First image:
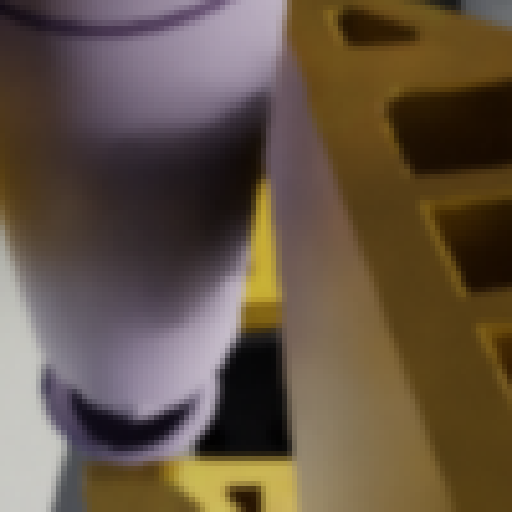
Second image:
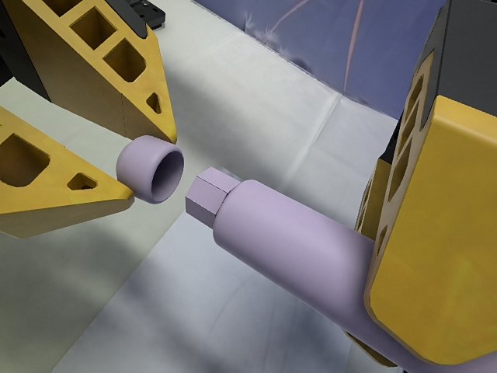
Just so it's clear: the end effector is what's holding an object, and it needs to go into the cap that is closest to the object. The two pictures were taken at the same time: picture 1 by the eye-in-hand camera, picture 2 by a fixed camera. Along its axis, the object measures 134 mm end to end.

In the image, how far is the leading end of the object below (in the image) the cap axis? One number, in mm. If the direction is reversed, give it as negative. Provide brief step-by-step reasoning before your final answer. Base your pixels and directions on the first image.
Leading end at (137, 353), cap at (122, 382)
Gap along the axis ≈ 15.5 mm
Pushed straight in, it lands at (156, 366)
Its miss has a component of 15.8 px toward the top of the picture
Scale that way ≈ 7.41 px/mm
Offset = 15.8 / 7.41 = 2.1 mm
So: -2.1

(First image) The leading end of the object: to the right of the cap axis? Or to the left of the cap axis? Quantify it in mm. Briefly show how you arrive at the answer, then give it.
Leading end at (137, 353), cap at (122, 382)
Gap along the axis ≈ 15.5 mm
Pushed straight in, it lands at (156, 366)
Its miss has a component of 34.2 px to the right
Scale that way ≈ 7.98 px/mm
Offset = 34.2 / 7.98 = 4.3 mm
So: 4.3 mm right

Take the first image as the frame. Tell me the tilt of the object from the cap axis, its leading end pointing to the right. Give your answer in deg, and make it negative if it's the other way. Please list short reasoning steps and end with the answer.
Leading end at (137, 353)
50 mm back along its center line: (125, 176)
If it were straight, that would be at (38, 283)
The difference has a component of 82.5 px to the right
At about 12.54 px/mm, that's 82.5 / 12.54 = 6.6 mm
Its rear end leans asin(6.6 / 50) = 8° that way, so its leading end points to the left
So: -8

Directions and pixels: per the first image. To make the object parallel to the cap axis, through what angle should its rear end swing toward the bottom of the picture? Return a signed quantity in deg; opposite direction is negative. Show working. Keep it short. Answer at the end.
Leading end at (137, 353)
50 mm back along its center line: (125, 176)
If it were straight, that would be at (38, 283)
The difference has a component of 109.4 px toward the top of the picture
At about 11.82 px/mm, that's 109.4 / 11.82 = 9.3 mm
Its rear end leans asin(9.3 / 50) = 11° that way, so its leading end points toward the bottom of the picture
So: 11
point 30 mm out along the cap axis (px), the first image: (74, 358)
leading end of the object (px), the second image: (203, 191)
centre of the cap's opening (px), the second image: (168, 176)
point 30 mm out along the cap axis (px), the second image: (248, 209)
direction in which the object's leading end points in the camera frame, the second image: [-0.81, -0.43, 0.40]
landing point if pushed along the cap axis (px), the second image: (161, 174)
